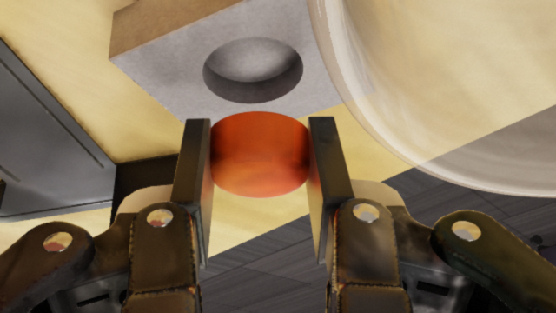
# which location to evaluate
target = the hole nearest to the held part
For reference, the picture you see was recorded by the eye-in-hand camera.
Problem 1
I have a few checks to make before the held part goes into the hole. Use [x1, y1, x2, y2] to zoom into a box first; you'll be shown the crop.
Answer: [150, 0, 400, 250]
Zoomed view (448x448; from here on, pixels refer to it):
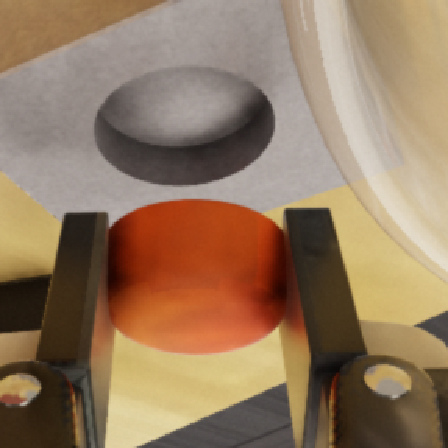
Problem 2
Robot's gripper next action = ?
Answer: Tilt the held part's tail end 5° right and 4° closer to the camera, pivoting on its leading end. Move the held part 2 mm closer to the camera. Then guide it straight in.
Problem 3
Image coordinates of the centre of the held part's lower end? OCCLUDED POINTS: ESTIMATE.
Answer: [196, 245]
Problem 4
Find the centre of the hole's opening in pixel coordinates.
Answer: [185, 131]
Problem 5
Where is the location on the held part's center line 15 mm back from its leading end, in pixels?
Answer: [195, 330]
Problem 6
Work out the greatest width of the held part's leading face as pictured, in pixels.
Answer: 185 px
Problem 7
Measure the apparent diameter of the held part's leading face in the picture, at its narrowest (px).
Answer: 89 px
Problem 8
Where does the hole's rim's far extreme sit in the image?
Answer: [190, 185]
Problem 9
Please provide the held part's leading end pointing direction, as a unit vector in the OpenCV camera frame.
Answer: [0.00, -0.89, 0.45]
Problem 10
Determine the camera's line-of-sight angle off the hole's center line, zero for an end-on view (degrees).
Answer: 50°
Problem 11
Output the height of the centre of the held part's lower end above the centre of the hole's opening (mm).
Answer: 22 mm
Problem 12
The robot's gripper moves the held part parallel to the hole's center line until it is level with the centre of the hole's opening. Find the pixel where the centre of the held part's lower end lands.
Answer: [186, 138]
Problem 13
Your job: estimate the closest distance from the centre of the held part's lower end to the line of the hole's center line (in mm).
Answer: 2 mm
